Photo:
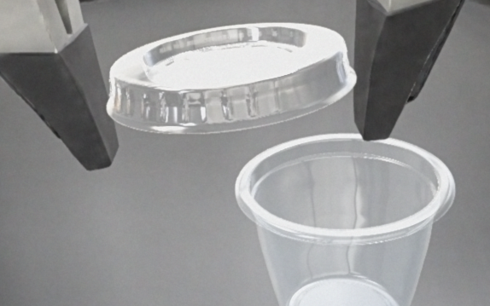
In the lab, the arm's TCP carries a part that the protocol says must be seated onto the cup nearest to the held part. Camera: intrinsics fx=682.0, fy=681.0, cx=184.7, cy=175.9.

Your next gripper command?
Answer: Tilt the part's upper end 4 degrees closer to the camera, pivoting on its lower end. Move the part 20.8 mm right and 2.4 mm farther from the camera. Then push it straight on.
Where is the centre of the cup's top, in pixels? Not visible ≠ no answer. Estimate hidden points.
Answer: (341, 177)
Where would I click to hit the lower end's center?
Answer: (229, 88)
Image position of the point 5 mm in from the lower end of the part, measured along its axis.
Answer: (226, 62)
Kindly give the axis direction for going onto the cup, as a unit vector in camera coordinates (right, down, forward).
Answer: [0.12, 0.87, 0.47]
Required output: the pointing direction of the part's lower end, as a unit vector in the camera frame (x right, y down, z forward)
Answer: [0.14, 0.91, 0.40]
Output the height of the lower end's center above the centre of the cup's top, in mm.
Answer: 22.2 mm
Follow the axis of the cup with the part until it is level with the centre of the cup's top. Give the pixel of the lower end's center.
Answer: (238, 188)
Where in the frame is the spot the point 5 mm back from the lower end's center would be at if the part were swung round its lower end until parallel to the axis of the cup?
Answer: (226, 63)
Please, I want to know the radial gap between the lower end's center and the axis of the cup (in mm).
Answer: 20.9 mm
